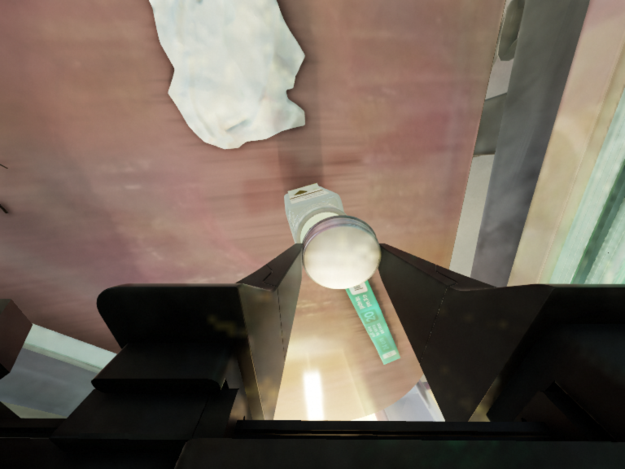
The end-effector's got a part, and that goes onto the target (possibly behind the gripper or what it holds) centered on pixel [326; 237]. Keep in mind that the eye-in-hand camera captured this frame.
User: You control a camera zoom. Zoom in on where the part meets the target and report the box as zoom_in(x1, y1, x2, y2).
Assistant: zoom_in(250, 200, 410, 360)
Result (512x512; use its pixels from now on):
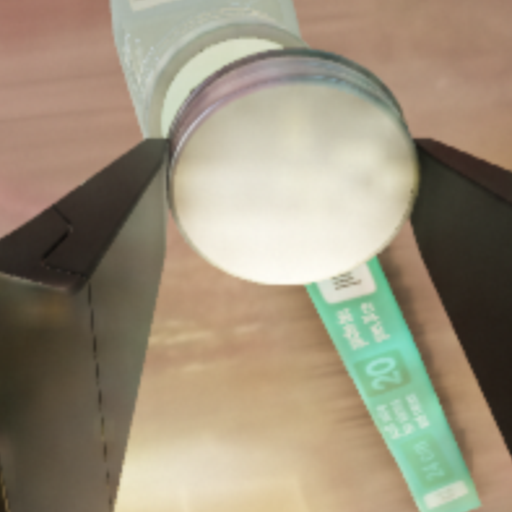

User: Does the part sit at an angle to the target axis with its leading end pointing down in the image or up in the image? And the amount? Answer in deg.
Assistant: Up, 8 degrees
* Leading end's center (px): (285, 159)
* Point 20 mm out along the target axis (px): (270, 159)

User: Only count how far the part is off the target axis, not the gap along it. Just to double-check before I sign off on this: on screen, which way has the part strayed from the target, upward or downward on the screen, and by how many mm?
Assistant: Downward, 4 mm

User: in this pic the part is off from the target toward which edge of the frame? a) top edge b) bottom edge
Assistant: b
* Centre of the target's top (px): (243, 118)
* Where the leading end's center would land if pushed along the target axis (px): (267, 134)
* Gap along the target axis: 12 mm

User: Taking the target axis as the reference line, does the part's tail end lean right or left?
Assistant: Left

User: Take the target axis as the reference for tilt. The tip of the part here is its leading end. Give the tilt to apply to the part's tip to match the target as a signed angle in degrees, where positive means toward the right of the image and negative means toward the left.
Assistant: -10°
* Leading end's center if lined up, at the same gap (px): (258, 142)
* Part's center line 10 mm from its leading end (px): (291, 190)
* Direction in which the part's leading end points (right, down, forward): [0.02, -0.46, 0.89]
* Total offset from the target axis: 6 mm
